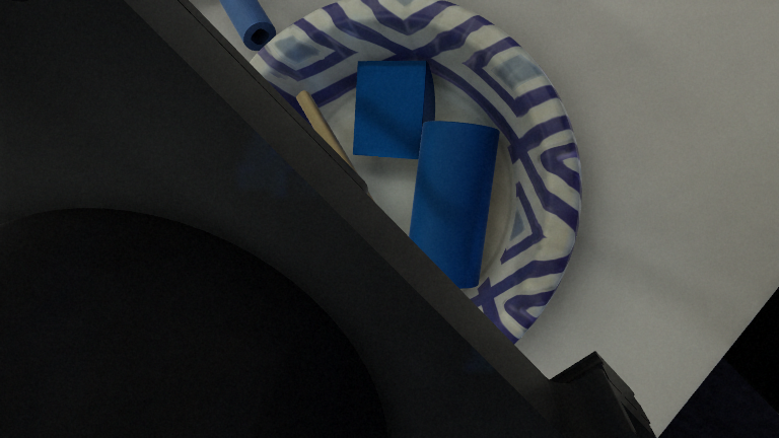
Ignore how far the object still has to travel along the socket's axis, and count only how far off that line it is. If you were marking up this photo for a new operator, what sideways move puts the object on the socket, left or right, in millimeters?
Left, 2 mm
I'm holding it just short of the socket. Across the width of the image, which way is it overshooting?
To the right.
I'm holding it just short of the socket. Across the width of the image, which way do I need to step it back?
To the left.
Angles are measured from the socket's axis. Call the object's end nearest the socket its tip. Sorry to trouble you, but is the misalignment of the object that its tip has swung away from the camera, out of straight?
Yes
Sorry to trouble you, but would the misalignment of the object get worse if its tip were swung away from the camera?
Yes
